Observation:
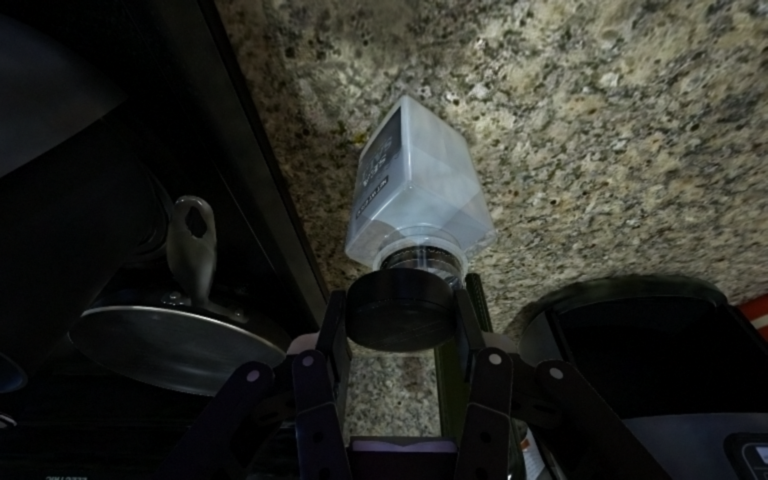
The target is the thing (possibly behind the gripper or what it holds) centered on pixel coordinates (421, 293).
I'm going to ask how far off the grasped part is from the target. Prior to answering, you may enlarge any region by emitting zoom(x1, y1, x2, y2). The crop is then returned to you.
zoom(240, 200, 500, 460)
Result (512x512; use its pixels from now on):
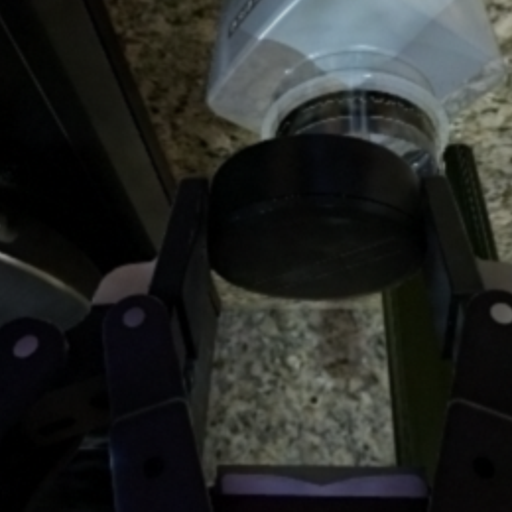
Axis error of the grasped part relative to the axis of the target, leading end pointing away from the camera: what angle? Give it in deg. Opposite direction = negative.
-3.4
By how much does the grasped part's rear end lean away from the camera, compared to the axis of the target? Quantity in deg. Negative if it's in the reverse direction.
3.4
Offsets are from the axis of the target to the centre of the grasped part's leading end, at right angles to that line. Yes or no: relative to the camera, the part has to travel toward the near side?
No
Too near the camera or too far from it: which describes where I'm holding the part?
Too near the camera.
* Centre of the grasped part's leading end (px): (314, 191)
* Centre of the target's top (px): (357, 184)
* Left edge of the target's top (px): (270, 186)
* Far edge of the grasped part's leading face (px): (318, 238)
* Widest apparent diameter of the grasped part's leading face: 207 px
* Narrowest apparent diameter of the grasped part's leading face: 106 px
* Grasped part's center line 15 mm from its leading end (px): (315, 245)
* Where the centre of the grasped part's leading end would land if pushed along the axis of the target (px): (314, 171)
